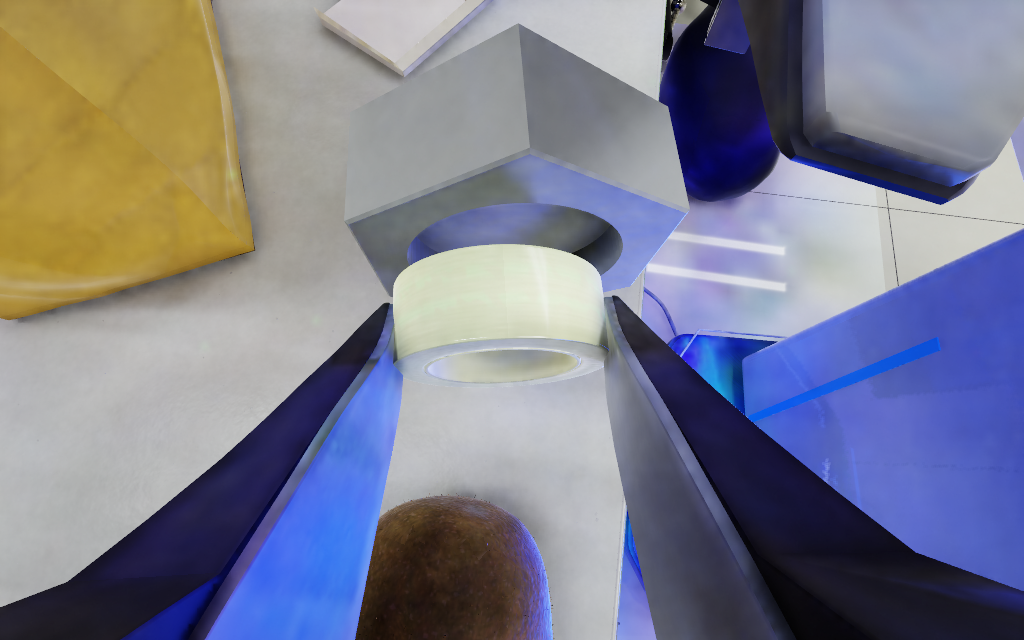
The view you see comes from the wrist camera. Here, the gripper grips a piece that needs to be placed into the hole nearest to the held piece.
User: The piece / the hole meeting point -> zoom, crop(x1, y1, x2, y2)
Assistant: crop(300, 0, 780, 480)
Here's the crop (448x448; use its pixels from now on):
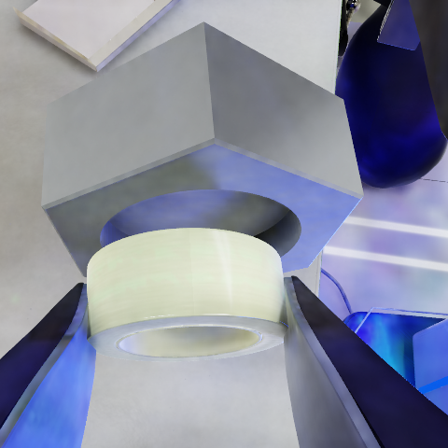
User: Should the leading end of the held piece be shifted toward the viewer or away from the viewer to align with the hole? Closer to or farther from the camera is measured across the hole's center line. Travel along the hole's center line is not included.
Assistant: Away
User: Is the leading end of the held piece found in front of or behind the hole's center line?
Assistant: In front
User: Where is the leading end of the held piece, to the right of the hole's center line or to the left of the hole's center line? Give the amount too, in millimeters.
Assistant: Left, 4.4 mm
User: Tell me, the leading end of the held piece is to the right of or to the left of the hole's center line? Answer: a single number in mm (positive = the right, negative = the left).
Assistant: -4.4
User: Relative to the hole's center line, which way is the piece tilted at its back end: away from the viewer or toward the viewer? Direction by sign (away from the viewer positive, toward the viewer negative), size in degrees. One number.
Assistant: -1
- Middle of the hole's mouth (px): (201, 244)
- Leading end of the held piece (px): (185, 271)
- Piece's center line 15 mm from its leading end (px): (189, 332)
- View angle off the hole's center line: 65°
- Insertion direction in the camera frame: [-0.06, -0.95, 0.31]
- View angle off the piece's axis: 68°
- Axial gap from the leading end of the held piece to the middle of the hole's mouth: 9.3 mm
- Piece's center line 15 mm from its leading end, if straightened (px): (189, 332)
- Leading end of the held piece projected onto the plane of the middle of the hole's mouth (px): (183, 237)
